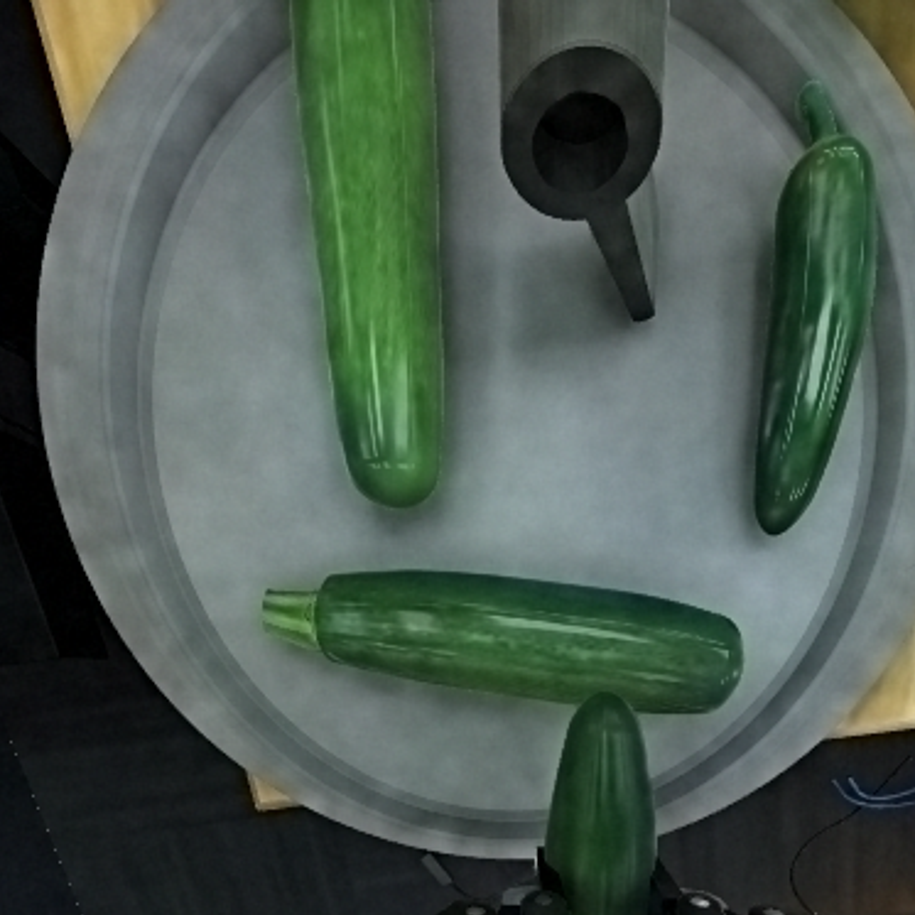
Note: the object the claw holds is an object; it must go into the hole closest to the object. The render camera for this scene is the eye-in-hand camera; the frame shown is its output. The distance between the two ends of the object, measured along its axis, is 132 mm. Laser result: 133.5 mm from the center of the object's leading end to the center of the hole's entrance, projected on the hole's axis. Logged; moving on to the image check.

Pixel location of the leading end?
[606, 690]
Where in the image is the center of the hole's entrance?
[579, 147]
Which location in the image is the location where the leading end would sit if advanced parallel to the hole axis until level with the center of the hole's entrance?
[626, 129]
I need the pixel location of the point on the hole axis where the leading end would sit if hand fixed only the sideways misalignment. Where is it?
[570, 690]
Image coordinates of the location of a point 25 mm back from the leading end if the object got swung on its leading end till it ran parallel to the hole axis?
[603, 769]
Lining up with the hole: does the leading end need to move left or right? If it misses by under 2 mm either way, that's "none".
left
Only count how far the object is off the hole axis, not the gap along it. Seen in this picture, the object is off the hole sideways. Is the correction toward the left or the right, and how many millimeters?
Toward the left, 11 mm
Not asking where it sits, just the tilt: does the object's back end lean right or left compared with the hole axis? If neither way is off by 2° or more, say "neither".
neither
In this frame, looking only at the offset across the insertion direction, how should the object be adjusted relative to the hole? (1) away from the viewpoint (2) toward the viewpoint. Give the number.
1
